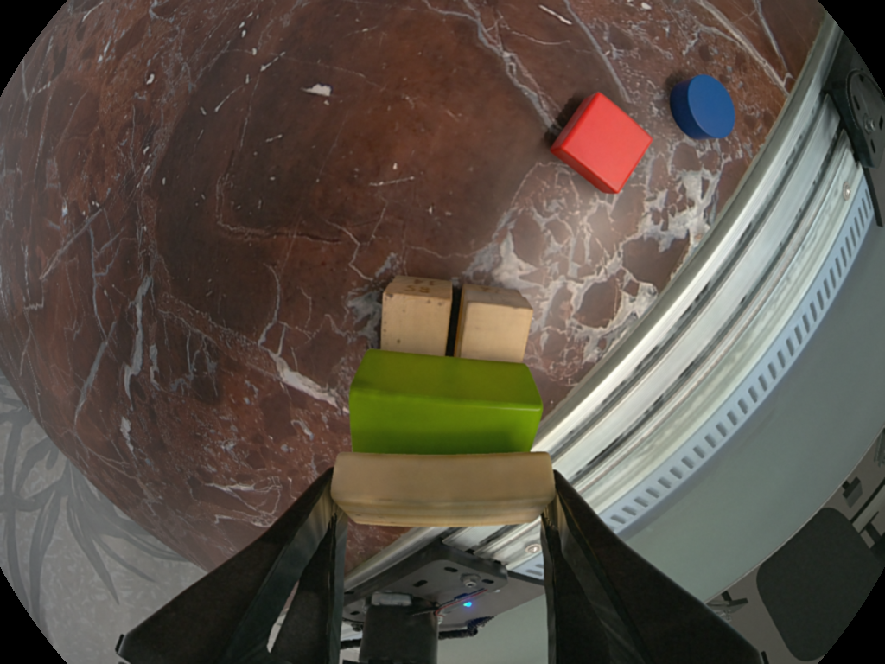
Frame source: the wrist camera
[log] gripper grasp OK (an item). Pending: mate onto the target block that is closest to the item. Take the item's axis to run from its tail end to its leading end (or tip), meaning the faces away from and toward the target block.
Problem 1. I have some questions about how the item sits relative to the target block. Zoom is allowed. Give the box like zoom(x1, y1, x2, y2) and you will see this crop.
zoom(230, 264, 630, 664)
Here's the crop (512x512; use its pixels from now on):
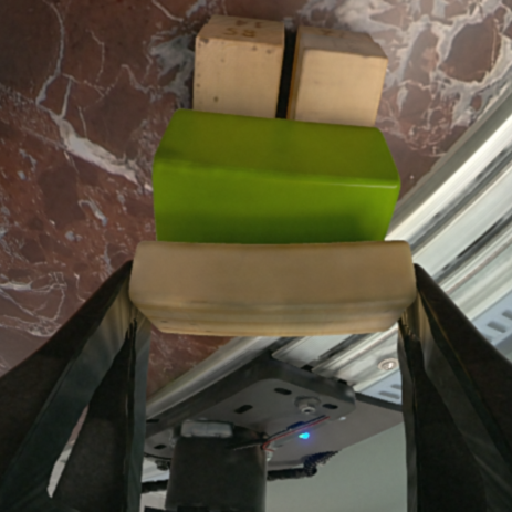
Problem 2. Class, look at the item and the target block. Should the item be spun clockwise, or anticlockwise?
clockwise
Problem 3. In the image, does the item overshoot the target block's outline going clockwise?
No.
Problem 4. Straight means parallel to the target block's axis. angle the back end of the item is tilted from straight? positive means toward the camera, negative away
-22°
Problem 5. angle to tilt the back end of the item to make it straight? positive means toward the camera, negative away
+22°
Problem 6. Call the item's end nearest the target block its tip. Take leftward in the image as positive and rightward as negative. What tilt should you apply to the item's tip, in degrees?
-2°
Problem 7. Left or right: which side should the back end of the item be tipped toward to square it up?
Left
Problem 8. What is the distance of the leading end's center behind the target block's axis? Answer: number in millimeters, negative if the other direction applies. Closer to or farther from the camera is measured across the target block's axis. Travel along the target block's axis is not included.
+7
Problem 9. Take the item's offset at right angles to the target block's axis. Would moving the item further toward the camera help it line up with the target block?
Yes
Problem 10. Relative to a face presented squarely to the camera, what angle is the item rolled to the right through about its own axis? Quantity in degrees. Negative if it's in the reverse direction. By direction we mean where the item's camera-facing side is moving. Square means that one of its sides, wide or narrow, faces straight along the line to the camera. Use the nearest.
-1
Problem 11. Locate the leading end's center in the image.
[273, 267]
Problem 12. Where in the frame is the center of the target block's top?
[272, 223]
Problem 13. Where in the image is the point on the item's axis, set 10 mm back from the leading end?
[273, 306]
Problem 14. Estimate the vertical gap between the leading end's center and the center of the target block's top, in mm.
9 mm
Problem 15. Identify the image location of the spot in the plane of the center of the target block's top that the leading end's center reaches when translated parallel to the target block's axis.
[274, 242]
